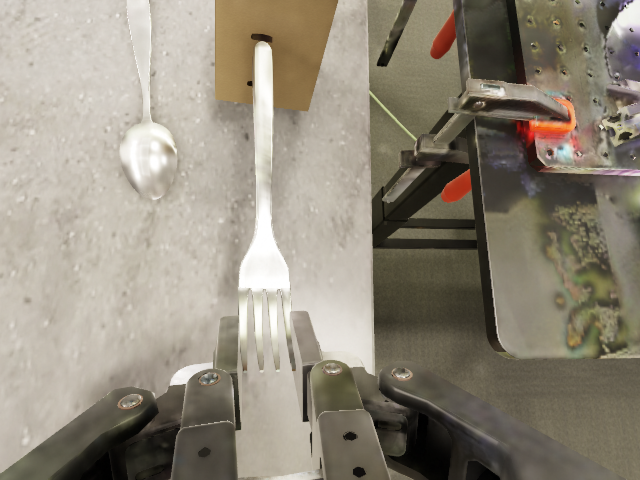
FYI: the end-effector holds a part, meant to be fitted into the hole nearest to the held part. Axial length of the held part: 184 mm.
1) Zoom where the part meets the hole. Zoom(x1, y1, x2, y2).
zoom(210, 10, 310, 110)
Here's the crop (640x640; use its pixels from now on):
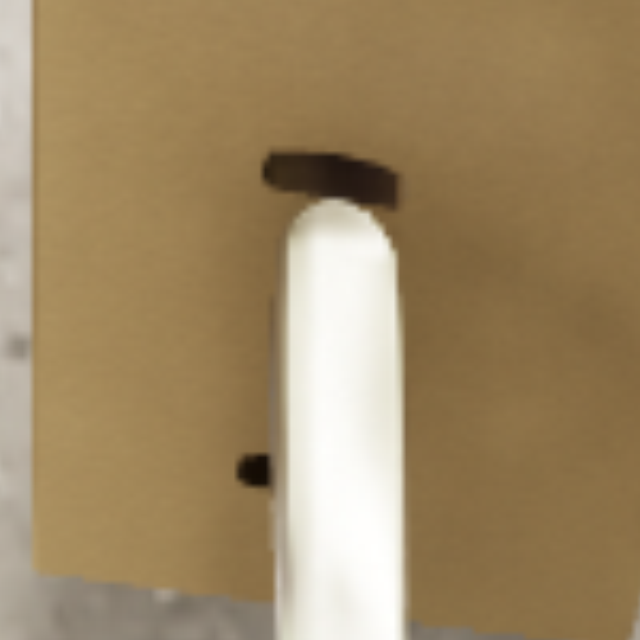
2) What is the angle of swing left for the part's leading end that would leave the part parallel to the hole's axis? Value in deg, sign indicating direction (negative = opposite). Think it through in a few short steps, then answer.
Leading end at [337, 210]
30 mm back along its center line: [340, 447]
If it were straight, that would be at [332, 449]
The difference has a component of 7.8 px right
At about 12.04 px/mm, that's 7.8 / 12.04 = 0.6 mm
Its tail end leans asin(0.6 / 30) = 1° that way, so its leading end points left
Answer: -1
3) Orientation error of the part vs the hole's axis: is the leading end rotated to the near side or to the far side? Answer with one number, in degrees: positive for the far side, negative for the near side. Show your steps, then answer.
Leading end at [337, 210]
30 mm back along its center line: [340, 447]
If it were straight, that would be at [332, 449]
The difference has a component of 2.6 px to the near side
At about 9.51 px/mm, that's 2.6 / 9.51 = 0.3 mm
Its tail end leans asin(0.3 / 30) = 1° that way, so its leading end points to the far side
Answer: 1
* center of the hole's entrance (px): [335, 177]
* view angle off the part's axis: 37°
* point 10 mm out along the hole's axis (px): [334, 251]
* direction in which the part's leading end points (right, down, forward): [-0.07, -0.89, 0.46]
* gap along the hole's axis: 6.5 mm
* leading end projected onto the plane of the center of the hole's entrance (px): [338, 162]
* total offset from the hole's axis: 1.6 mm
